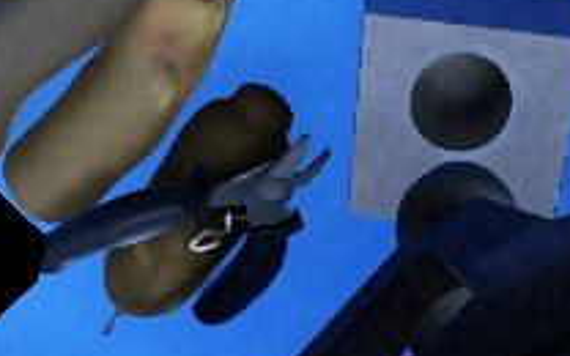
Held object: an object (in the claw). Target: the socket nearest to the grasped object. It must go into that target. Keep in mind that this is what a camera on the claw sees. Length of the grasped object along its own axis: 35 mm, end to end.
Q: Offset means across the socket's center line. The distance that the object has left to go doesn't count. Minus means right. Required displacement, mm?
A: 1 mm
